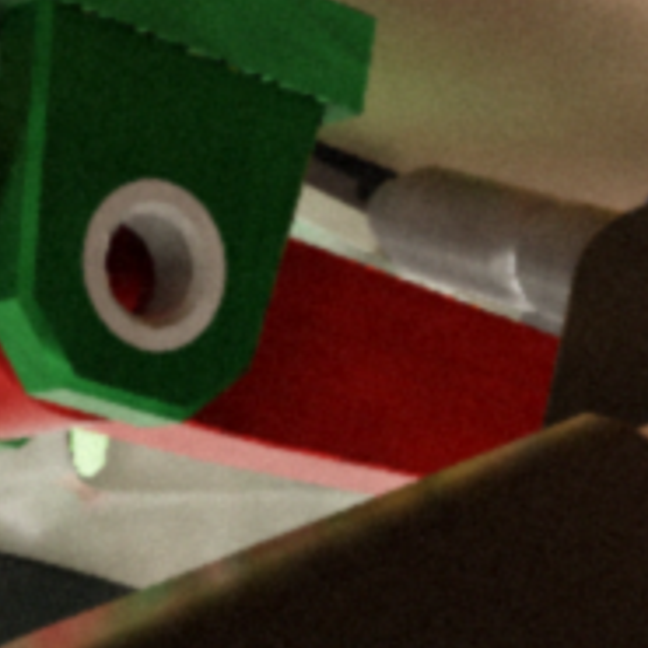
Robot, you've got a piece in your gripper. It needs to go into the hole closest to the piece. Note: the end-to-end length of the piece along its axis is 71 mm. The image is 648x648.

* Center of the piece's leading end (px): [396, 212]
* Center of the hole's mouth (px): [154, 265]
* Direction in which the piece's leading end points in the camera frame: [-0.59, -0.04, 0.81]
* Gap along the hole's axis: 29.3 mm
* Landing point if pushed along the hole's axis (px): [128, 272]
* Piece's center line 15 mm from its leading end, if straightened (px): [556, 177]

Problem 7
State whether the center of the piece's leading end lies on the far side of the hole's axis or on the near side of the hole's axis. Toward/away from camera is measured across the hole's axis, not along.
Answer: Near side

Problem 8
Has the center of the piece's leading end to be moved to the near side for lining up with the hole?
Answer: No

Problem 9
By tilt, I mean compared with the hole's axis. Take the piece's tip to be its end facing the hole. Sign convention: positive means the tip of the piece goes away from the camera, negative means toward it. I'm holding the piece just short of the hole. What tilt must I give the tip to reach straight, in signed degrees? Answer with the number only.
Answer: -12

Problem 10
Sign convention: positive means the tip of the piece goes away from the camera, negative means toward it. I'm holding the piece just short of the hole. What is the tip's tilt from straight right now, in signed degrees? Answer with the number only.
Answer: 12

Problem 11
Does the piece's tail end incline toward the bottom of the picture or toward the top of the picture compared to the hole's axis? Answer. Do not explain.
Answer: Down

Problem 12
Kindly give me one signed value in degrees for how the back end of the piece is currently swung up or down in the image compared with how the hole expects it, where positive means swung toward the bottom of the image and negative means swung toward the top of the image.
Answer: +14°
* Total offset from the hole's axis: 2.3 mm
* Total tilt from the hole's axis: 18°
